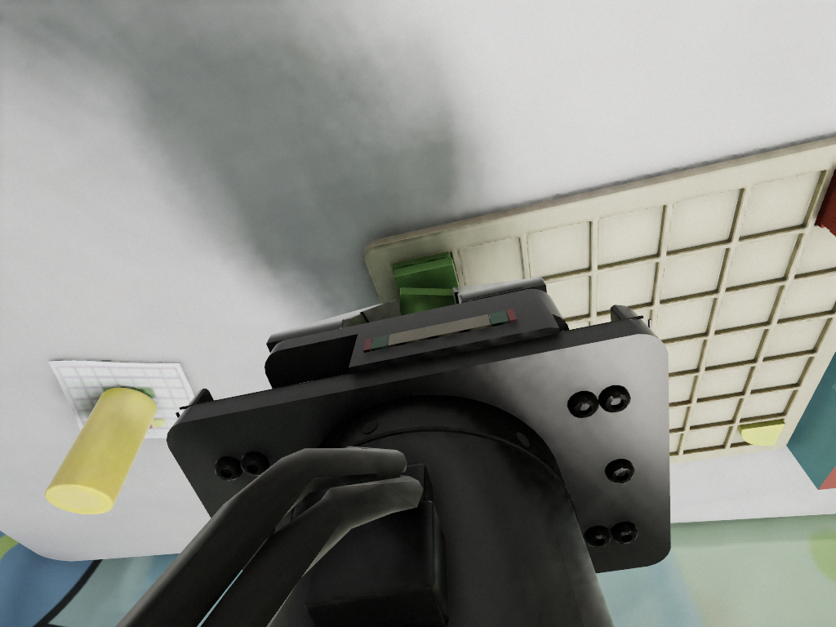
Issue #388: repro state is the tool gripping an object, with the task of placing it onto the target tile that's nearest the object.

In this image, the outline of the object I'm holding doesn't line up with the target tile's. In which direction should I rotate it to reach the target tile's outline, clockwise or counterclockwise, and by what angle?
Counterclockwise, 16.5°.

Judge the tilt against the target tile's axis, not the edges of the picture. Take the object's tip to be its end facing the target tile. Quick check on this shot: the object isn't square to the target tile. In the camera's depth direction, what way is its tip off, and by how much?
Away from the camera, 9.2°

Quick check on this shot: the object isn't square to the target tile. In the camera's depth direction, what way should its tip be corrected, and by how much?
Toward the camera, 9.2°

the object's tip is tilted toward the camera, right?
no

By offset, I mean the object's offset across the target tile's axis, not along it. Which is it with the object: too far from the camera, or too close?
Too far from the camera, 3.1 mm.

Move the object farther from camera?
No

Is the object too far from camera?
Yes
